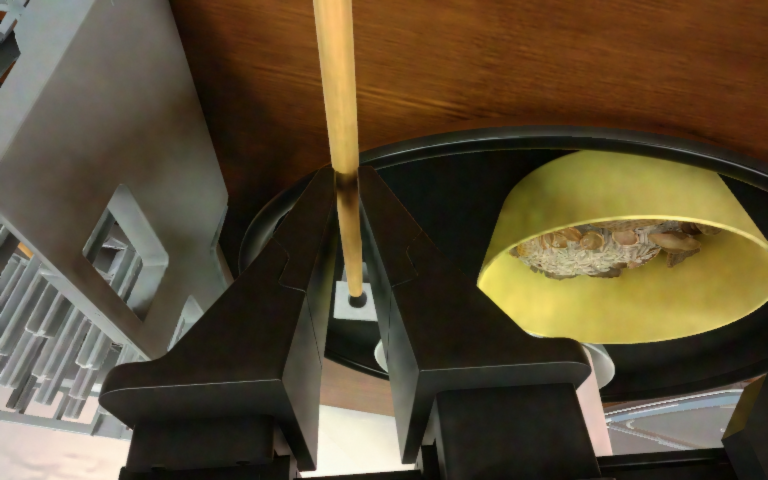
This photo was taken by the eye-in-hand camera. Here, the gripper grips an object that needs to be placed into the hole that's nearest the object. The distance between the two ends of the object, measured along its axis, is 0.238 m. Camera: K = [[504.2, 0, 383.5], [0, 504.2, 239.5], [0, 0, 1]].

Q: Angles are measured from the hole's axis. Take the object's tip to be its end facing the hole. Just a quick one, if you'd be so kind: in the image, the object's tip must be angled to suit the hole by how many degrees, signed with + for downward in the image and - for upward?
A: -12°
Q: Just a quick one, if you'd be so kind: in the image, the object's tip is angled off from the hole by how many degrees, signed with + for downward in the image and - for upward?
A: +12°
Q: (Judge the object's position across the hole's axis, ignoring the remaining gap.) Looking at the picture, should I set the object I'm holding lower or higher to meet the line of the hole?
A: lower
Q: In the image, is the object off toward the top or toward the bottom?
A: Top
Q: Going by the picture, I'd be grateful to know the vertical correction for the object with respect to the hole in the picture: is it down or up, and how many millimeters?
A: Down, 2.5 mm
